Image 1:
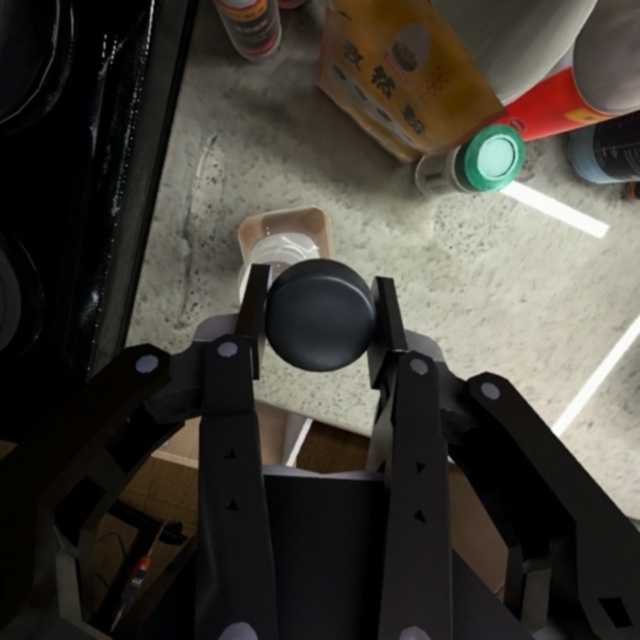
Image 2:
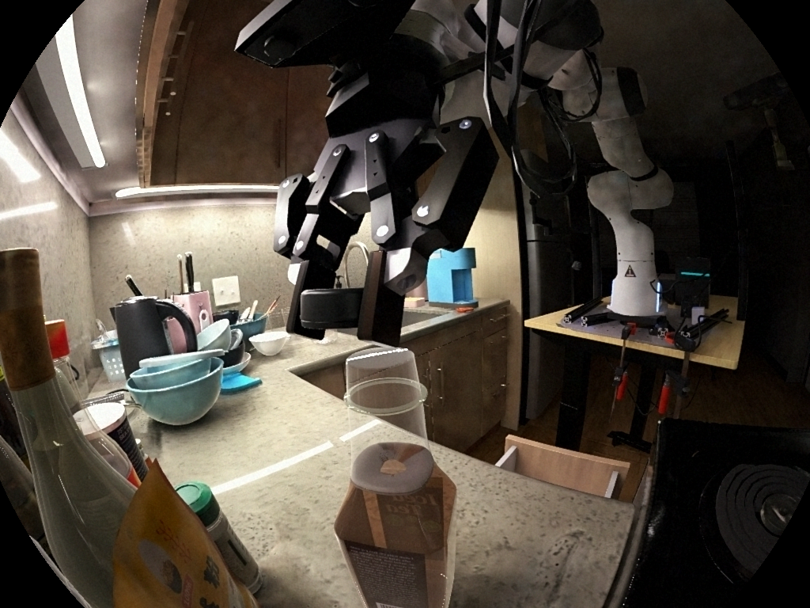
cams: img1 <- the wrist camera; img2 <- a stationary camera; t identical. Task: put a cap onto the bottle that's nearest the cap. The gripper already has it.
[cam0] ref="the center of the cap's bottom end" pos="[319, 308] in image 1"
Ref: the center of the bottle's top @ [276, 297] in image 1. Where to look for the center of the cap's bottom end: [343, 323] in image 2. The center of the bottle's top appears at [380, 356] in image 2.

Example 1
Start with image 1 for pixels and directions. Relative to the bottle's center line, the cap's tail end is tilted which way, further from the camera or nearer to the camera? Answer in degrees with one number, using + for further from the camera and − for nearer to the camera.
6
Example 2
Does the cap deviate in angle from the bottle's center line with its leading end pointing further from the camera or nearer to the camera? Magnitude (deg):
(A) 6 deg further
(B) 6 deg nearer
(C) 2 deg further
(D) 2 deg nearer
B
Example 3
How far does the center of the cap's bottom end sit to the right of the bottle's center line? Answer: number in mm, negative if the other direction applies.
17.5
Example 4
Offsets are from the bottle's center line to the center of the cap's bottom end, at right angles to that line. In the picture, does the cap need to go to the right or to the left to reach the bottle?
It needs to go to the left.
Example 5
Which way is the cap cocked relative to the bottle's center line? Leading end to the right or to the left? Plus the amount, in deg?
left, 1 deg
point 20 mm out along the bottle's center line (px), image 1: [270, 313]
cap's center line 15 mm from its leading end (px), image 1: [320, 326]
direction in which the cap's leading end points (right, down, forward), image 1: [-0.03, -0.43, 0.90]
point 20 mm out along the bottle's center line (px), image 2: [375, 312]
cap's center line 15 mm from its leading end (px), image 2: [342, 291]
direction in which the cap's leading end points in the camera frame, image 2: [0.03, 1.00, 0.05]
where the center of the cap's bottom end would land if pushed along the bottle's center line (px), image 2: [347, 353]
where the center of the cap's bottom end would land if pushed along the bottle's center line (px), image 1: [318, 297]
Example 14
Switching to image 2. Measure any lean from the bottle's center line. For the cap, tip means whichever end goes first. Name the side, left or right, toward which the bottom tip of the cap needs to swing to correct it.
right
